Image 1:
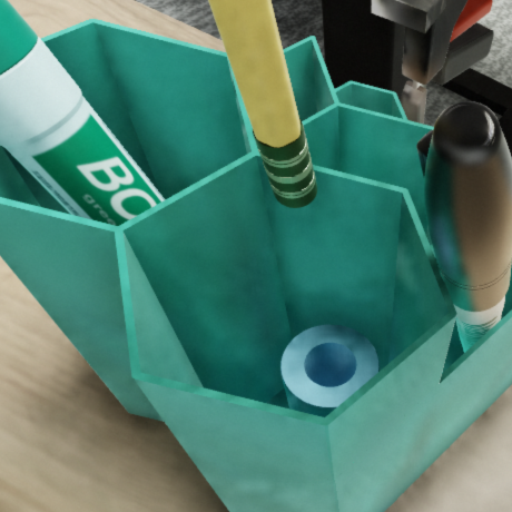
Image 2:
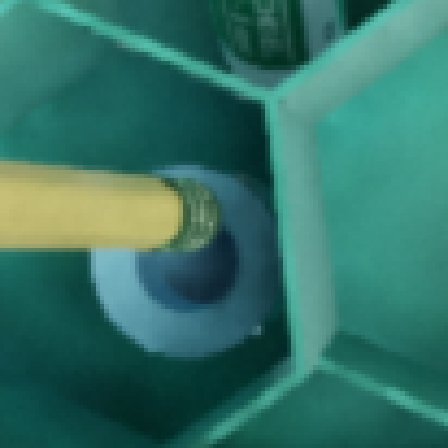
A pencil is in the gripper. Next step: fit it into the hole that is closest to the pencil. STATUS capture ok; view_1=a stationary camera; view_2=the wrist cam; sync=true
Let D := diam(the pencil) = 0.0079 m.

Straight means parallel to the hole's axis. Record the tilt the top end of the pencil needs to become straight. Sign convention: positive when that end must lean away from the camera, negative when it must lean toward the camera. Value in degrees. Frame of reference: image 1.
7.9°

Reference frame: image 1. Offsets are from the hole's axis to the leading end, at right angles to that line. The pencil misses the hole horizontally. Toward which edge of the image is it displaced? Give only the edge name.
left

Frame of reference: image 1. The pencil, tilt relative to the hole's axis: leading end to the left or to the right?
Right

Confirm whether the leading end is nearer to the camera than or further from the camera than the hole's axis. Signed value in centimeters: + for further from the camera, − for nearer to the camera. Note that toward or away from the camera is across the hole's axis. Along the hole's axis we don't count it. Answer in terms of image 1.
0.74

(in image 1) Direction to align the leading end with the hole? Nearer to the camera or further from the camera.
Nearer

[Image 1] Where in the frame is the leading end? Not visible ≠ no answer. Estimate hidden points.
[296, 191]

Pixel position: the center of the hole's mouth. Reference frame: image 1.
[330, 364]

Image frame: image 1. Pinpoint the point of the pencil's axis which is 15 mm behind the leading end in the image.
[277, 126]

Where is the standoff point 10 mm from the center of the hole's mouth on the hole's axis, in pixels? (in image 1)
[328, 342]

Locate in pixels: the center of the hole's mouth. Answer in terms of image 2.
[186, 261]

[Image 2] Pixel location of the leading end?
[187, 215]

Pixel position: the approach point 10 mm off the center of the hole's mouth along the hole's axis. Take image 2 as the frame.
[178, 263]

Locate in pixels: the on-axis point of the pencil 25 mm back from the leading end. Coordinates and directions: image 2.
[117, 211]

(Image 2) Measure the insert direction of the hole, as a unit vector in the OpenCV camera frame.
[0.26, 0.03, 0.97]

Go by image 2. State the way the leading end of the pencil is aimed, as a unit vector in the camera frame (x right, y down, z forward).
[0.41, 0.05, 0.91]

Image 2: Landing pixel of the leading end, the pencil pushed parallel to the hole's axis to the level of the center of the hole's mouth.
[227, 213]

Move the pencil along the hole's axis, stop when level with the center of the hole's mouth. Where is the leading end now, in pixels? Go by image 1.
[315, 340]

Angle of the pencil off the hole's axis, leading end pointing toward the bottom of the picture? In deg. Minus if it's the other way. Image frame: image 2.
1.3
